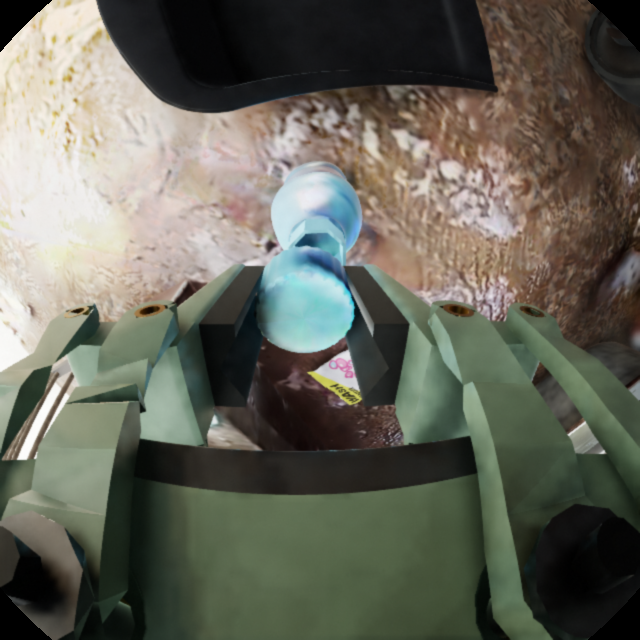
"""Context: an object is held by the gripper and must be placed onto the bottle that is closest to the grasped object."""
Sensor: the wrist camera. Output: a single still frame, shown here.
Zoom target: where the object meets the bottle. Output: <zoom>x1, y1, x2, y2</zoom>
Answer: <zoom>230, 220, 370, 360</zoom>
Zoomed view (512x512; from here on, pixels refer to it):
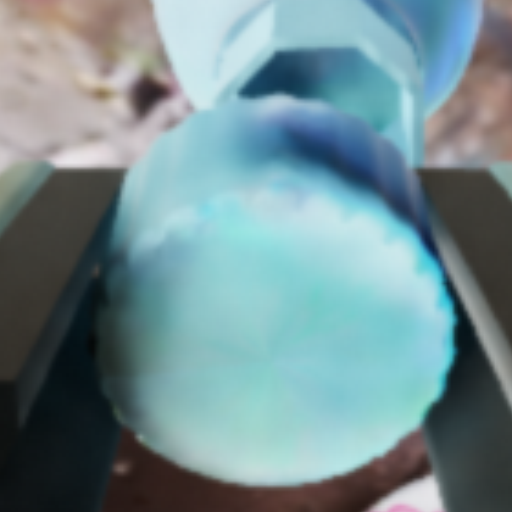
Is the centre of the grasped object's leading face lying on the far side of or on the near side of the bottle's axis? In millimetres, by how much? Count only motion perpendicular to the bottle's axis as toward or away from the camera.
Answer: Far side, 0.1 mm
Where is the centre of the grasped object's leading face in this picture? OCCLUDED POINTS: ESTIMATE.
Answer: [272, 241]
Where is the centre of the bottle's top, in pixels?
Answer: [320, 134]
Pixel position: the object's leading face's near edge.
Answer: [271, 90]
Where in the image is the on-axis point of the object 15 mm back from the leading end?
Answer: [272, 328]
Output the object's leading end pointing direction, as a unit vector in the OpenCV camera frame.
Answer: [-0.05, -0.60, 0.80]
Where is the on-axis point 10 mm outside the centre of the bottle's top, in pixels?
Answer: [322, 171]
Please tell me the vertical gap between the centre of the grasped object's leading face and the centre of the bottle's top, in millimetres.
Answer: 25.3 mm
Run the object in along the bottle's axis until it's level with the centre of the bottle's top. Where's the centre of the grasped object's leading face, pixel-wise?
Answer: [277, 134]
